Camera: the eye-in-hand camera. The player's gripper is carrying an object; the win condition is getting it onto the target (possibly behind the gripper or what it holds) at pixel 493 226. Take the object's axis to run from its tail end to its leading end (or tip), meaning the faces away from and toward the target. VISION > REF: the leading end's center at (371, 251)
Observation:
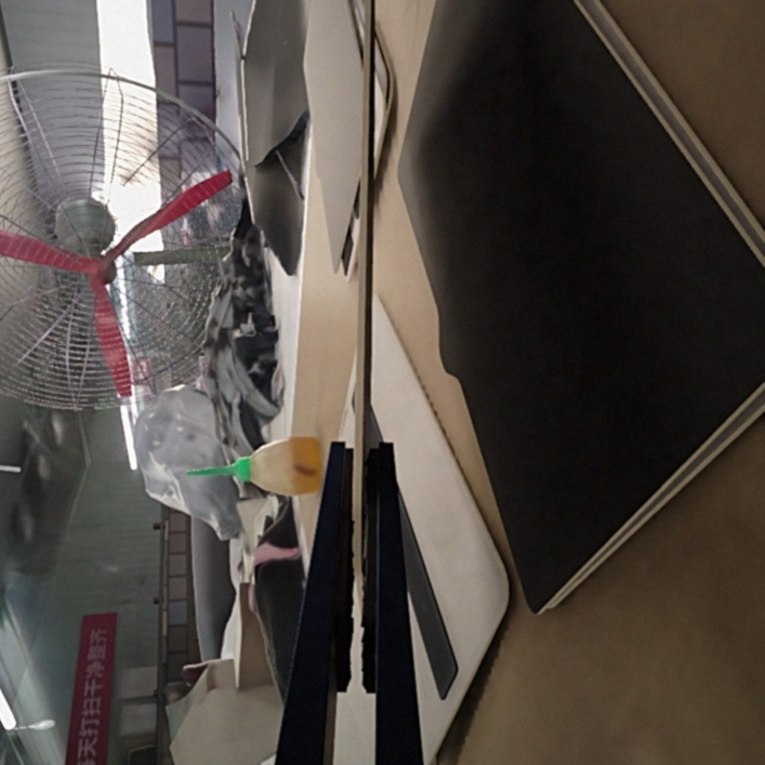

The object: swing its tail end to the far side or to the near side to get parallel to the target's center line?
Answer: near side
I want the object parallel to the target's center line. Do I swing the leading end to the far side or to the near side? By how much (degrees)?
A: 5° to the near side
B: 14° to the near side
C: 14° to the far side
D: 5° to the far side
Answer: C
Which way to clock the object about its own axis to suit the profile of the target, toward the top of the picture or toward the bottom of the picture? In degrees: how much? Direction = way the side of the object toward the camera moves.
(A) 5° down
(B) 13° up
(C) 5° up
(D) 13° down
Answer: B
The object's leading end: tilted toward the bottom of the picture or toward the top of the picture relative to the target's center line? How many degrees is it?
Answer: 1° up
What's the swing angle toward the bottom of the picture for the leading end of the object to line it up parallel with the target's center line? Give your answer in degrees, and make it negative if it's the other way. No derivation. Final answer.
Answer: 1
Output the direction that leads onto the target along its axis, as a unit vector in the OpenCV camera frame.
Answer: [0.98, -0.03, 0.21]
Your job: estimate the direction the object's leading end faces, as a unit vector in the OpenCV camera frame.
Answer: [1.00, 0.01, -0.04]
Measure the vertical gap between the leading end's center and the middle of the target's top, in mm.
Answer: 52.6
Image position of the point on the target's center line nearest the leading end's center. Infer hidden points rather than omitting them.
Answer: (371, 223)
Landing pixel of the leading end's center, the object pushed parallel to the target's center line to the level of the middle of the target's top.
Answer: (492, 253)
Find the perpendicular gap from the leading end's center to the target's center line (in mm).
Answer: 11.2
